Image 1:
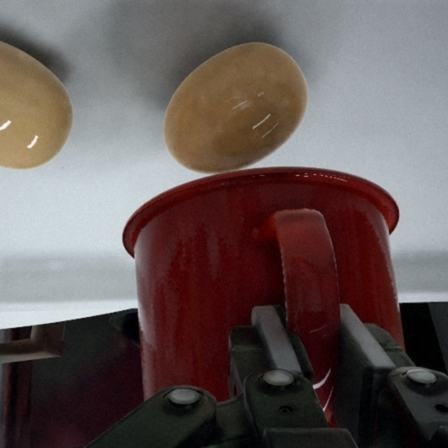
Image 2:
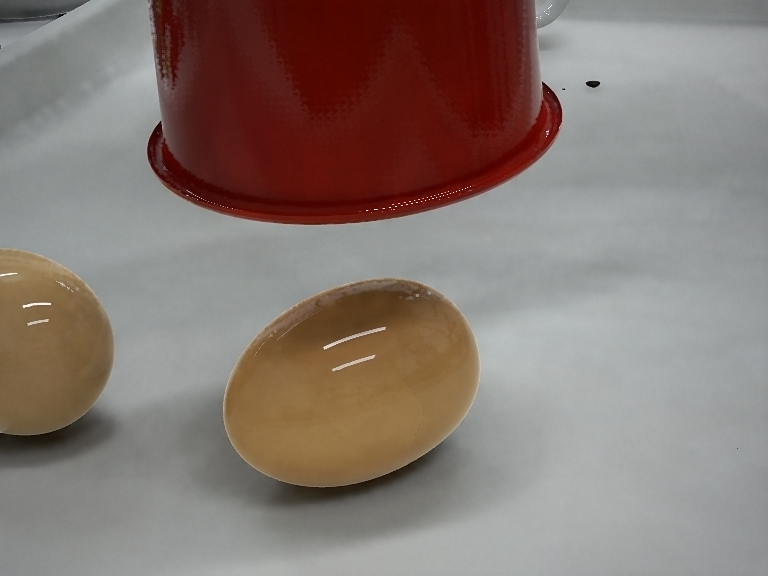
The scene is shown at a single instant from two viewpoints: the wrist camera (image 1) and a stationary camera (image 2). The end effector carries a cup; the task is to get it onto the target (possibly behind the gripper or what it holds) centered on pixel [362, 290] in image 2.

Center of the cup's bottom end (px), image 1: (254, 227)
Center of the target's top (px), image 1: (244, 153)
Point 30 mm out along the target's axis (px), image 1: (254, 221)
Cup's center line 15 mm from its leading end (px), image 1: (258, 268)
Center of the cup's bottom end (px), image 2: (354, 138)
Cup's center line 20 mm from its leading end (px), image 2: (346, 54)
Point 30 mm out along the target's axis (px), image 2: (356, 164)
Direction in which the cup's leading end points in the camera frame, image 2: [0.08, 0.87, 0.48]
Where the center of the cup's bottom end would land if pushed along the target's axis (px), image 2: (360, 283)
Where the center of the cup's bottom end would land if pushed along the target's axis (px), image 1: (242, 146)

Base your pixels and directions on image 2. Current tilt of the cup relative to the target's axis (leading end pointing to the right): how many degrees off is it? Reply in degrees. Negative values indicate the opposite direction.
3

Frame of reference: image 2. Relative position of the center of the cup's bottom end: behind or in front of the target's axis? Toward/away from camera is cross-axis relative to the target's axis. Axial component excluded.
Behind

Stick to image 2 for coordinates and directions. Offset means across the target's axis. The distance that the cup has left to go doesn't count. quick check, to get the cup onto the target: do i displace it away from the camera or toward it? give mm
toward the camera, 4.1 mm

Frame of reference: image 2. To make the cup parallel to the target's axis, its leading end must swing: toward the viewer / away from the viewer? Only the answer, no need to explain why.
Toward

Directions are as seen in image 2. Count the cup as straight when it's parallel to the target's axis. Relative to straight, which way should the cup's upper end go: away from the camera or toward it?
Its upper end should go away from the camera.

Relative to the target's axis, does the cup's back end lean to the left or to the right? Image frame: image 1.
Left

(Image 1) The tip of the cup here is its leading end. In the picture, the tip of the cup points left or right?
right
